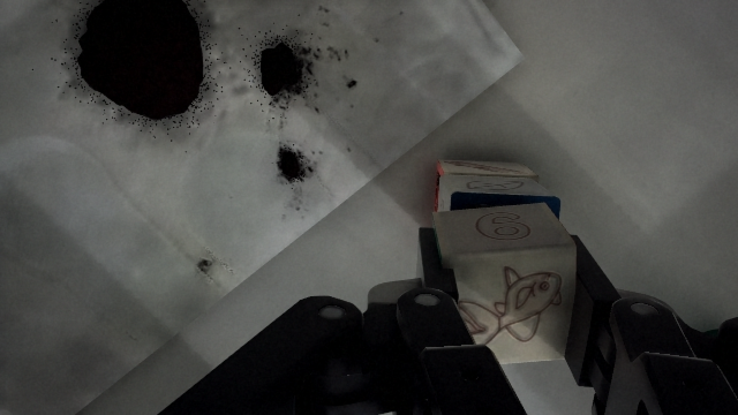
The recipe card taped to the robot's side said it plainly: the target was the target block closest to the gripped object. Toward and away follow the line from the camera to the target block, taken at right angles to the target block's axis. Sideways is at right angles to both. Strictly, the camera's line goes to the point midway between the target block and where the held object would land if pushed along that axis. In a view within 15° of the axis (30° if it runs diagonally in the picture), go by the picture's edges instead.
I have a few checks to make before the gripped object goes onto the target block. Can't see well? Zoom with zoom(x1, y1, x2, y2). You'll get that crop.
zoom(370, 140, 630, 400)
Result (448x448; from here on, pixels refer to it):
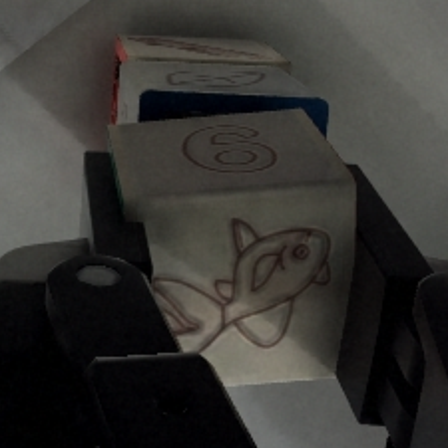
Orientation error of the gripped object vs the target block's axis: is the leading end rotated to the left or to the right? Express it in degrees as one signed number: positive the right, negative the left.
+3
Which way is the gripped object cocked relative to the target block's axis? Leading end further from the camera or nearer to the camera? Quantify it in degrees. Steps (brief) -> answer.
If it were straight, the gripped object would be seen about 19° from end-on
It's seen about 25° from end-on
Its tail end leans 25 - 19 = 6° further from the camera, so its leading end points nearer to the camera
Final answer: nearer, 6°
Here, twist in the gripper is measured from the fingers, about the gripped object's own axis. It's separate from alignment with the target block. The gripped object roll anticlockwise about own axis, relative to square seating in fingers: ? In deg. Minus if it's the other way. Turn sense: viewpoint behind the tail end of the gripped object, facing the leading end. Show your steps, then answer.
Across its leading end, its midline runs from (111, 210) to (301, 194)
Square in the fingers, that would run from (111, 198) to (301, 206)
So it's rolled about 8° anticlockwise
Final answer: +8
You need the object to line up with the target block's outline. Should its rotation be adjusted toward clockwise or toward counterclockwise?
It should be adjusted toward clockwise.
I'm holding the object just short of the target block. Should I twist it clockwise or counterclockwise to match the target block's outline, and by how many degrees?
Clockwise, 8 degrees.
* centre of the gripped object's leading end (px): (206, 202)
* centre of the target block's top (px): (227, 184)
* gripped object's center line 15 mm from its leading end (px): (223, 243)
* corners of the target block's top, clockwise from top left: (139, 89), (332, 98), (312, 275), (127, 266)
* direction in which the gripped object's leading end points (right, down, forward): [0.01, -0.33, 0.94]
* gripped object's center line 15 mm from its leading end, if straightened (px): (223, 233)
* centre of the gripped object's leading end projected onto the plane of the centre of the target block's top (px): (204, 199)
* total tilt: 7°
